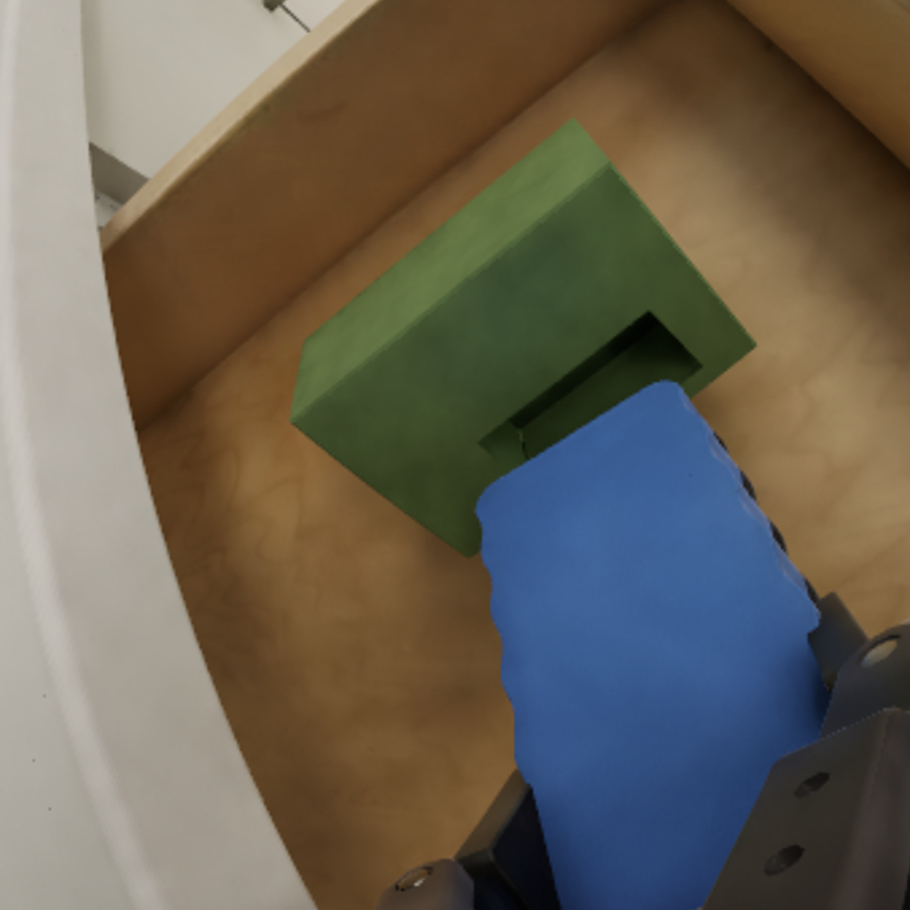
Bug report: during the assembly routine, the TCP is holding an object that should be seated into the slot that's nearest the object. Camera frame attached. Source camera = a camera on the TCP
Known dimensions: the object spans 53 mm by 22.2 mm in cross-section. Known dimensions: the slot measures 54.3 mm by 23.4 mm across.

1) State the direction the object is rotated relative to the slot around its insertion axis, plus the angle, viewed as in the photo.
clockwise, 6°
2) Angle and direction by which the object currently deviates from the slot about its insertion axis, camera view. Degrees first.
6° clockwise
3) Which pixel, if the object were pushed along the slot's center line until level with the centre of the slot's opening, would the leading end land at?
(576, 410)
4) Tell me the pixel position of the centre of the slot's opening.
(590, 405)
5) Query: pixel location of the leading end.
(596, 462)
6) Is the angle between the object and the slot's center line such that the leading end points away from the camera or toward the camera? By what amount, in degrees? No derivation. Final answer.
2° away
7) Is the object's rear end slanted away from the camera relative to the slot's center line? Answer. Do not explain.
No
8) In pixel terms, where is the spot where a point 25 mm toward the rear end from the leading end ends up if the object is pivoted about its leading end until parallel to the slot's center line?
(626, 538)
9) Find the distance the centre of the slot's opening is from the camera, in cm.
19.7 cm
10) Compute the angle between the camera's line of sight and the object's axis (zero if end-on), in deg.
40
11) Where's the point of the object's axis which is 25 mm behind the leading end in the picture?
(623, 537)
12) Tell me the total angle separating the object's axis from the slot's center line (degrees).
2
